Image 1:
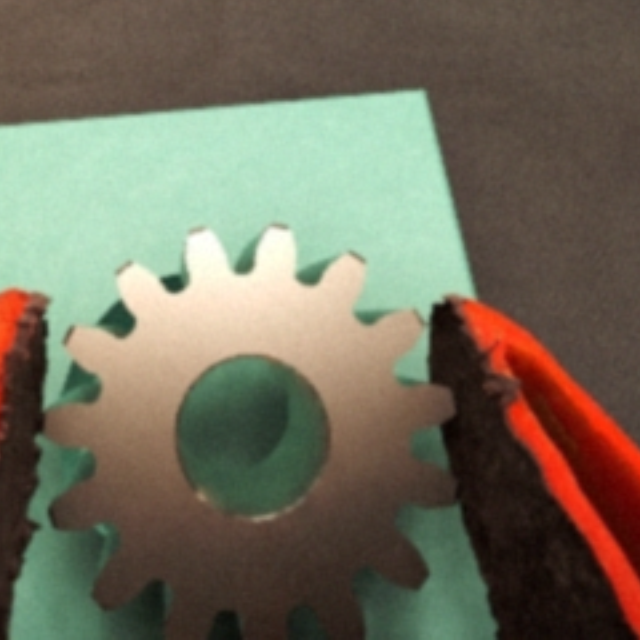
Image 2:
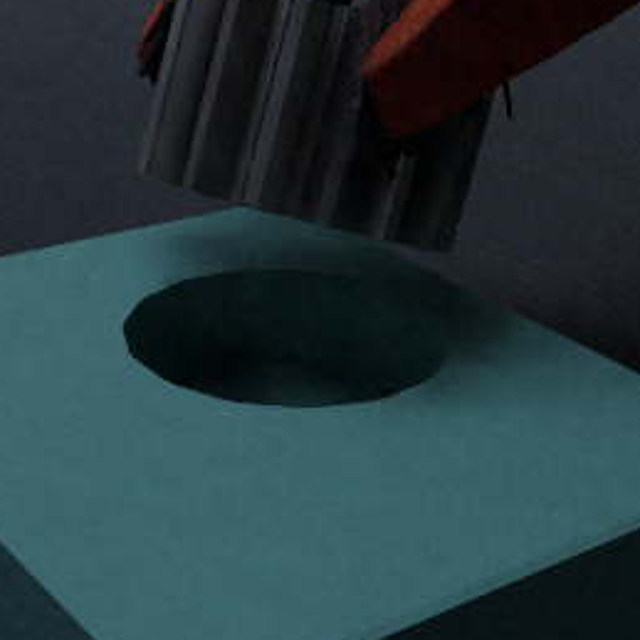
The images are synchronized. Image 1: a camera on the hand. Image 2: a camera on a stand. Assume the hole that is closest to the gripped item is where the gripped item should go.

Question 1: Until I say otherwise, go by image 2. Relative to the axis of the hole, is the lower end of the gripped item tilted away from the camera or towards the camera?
towards
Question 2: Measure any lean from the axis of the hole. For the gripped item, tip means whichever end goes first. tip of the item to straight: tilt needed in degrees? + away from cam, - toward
+17.7°
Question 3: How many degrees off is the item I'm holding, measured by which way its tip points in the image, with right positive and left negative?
-11.8°
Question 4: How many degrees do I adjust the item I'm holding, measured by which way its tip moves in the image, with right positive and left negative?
11.8°
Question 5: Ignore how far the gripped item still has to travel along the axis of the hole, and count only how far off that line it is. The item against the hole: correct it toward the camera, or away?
toward the camera
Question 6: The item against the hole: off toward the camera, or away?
away
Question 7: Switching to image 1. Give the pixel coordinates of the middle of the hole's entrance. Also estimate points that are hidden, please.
[201, 408]
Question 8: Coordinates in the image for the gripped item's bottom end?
[231, 407]
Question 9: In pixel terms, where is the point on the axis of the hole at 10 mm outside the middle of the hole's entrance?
[195, 389]
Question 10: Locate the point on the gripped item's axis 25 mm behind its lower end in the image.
[252, 434]
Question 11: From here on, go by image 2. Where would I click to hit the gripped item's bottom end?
[292, 212]
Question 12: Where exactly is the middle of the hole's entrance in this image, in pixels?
[287, 331]
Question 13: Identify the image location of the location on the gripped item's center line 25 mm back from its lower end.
[341, 24]
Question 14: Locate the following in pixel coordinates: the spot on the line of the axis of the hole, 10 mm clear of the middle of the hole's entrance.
[290, 260]
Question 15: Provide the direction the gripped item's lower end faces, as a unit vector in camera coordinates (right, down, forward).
[-0.25, 0.96, 0.13]
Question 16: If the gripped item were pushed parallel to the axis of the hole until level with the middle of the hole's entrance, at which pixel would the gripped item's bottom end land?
[288, 312]
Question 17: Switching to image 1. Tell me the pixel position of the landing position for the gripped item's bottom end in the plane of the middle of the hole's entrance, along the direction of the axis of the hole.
[236, 433]
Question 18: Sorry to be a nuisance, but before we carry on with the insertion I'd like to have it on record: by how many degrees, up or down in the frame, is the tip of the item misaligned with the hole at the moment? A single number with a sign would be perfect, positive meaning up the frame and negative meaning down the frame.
+19.9°
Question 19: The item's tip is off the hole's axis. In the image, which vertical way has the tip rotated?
Up
